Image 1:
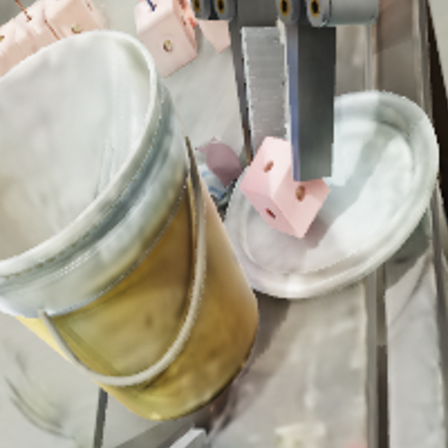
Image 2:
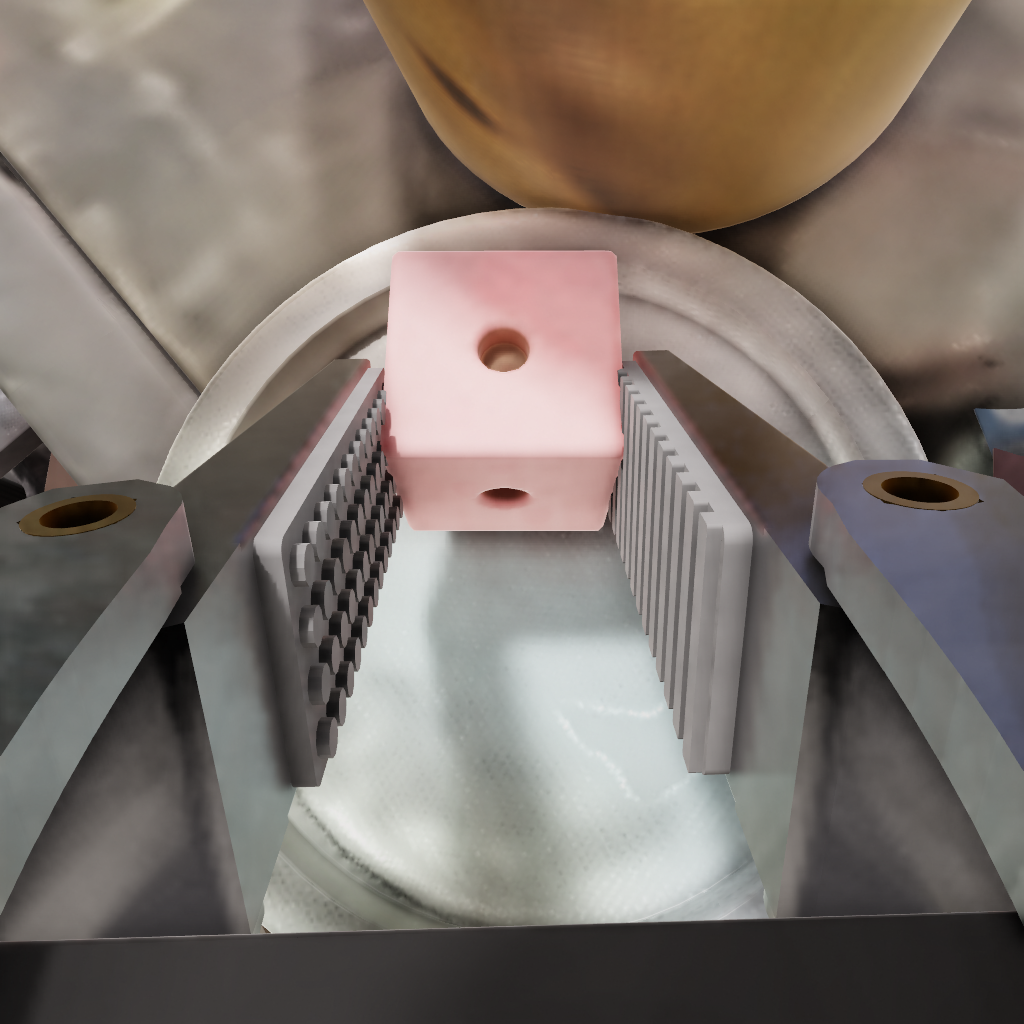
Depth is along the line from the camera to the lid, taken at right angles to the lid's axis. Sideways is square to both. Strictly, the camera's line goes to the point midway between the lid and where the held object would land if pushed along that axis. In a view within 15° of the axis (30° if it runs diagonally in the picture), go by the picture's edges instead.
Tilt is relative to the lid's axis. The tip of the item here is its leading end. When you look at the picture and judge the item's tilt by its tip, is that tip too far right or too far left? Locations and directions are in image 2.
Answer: The tip is too far left.

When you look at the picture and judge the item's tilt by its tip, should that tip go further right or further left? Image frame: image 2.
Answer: The tip should go further right.

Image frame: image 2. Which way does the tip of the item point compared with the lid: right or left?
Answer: Left

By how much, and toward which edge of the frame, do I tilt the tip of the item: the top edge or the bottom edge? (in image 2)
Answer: 8° toward the top edge

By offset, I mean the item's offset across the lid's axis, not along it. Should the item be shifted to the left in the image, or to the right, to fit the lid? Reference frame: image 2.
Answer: It should be shifted to the right.

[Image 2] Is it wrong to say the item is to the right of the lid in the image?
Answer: Yes

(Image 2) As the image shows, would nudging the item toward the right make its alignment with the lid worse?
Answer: No

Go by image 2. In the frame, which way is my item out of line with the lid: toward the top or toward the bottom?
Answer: top

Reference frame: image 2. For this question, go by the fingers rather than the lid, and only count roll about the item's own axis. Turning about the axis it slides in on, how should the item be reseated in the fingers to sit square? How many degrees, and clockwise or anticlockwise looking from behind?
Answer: 2 degrees anticlockwise
